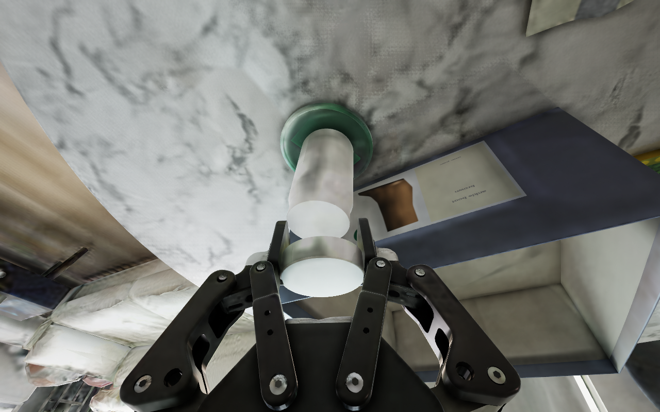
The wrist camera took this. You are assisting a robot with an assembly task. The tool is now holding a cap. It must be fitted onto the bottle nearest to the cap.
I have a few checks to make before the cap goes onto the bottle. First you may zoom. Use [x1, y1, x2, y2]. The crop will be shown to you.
[250, 170, 400, 320]
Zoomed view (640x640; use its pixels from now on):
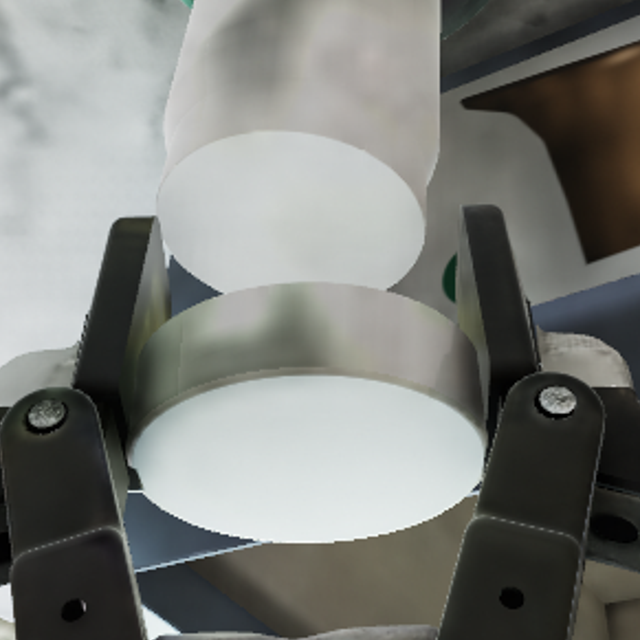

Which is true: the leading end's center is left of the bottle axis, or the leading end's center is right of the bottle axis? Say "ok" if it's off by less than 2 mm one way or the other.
right

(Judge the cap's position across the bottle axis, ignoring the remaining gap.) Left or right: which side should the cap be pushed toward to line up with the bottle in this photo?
left
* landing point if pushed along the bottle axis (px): (324, 237)
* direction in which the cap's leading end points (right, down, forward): [-0.02, -0.73, 0.68]
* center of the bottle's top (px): (289, 228)
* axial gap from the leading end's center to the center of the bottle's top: 27.7 mm

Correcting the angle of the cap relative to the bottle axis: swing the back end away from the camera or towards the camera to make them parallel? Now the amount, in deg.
towards, 2°

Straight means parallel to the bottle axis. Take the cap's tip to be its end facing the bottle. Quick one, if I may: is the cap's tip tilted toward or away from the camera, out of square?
Toward

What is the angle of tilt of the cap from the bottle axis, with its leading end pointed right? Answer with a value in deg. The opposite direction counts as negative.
-6

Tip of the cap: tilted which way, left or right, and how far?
6° to the left
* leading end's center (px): (308, 383)
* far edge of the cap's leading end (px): (296, 465)
